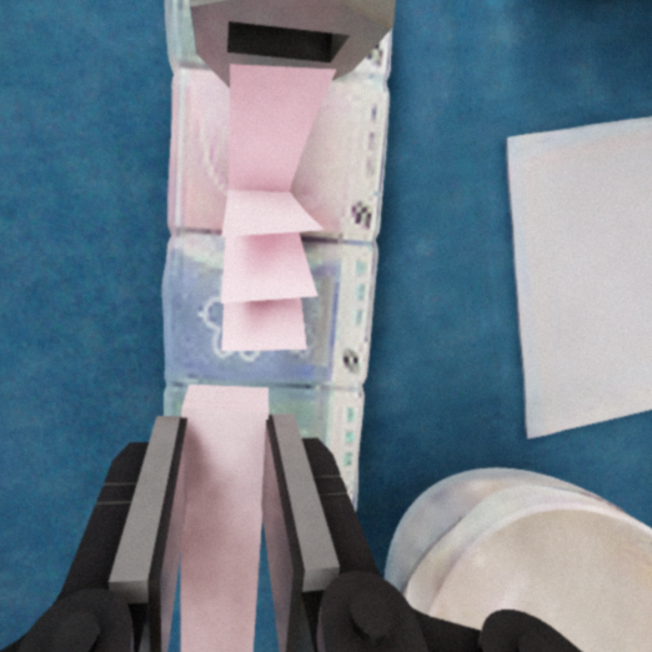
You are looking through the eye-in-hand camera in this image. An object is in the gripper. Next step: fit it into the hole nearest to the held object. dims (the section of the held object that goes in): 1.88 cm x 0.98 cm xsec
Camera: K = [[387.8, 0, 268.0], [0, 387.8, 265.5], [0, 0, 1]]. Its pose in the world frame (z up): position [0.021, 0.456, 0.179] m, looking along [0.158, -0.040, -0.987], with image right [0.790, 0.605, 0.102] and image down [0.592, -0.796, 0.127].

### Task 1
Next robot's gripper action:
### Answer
Tilt the object's tail end 8.4° toward the viewer, pivoting on its leading end. Twist it 5.9° clockwise, as seen from its tail end. Move the object 8.9 mm to the right and 4.9 mm toward the viewer. Then guide it straight in.
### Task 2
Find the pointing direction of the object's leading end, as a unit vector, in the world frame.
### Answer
[-0.57, 0.81, 0.15]
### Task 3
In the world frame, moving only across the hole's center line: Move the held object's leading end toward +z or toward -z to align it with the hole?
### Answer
+z
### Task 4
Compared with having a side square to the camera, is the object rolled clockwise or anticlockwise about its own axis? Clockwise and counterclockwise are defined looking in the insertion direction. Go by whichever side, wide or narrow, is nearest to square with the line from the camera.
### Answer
Anticlockwise
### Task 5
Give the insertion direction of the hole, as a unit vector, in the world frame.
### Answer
[-0.57, 0.82, 0.00]
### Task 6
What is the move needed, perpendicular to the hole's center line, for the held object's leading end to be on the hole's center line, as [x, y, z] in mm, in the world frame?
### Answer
[7.0, 4.8, 5.5]
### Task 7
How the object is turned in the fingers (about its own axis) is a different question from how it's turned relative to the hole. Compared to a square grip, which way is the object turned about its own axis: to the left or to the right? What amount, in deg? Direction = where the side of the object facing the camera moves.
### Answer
Left, 5.2°
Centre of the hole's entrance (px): (284, 44)
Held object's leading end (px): (227, 397)
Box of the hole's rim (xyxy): [227, 21, 350, 62]
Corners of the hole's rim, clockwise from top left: (228, 21), (350, 35), (330, 62), (227, 52)
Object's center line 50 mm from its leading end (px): (221, 564)
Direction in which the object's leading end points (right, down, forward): [0.06, -0.96, -0.27]
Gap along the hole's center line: 74.0 mm
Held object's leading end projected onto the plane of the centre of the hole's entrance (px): (239, 52)
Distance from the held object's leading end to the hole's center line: 10.1 mm
